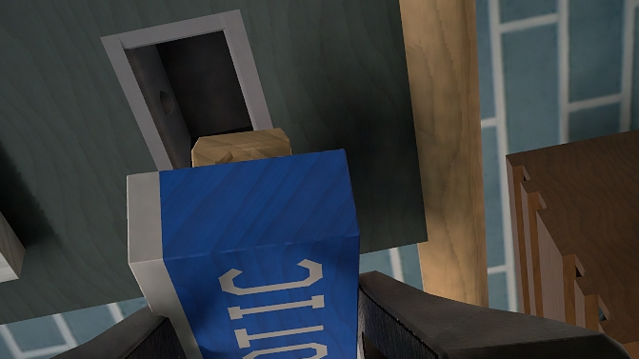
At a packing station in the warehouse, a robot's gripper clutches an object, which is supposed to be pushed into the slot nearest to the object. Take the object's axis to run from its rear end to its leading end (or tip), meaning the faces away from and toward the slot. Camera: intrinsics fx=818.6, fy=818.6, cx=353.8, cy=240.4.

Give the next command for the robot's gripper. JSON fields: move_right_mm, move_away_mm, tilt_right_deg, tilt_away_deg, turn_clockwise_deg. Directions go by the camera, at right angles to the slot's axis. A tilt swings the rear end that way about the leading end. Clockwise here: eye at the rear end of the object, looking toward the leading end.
{"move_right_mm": -9.0, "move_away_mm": -2.7, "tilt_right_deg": -3, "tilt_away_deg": -13, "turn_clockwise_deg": -7}

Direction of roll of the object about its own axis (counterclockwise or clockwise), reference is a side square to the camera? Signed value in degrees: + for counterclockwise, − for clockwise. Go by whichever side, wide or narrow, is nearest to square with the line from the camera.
3

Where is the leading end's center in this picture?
(250, 187)

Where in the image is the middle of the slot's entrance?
(204, 121)

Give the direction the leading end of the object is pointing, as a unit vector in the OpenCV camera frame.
[-0.15, -0.86, 0.49]

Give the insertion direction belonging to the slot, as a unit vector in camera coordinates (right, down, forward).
[-0.13, -0.72, 0.68]

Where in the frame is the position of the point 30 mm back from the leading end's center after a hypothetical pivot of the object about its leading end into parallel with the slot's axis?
(257, 297)

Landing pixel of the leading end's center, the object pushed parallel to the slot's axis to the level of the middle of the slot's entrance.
(246, 131)
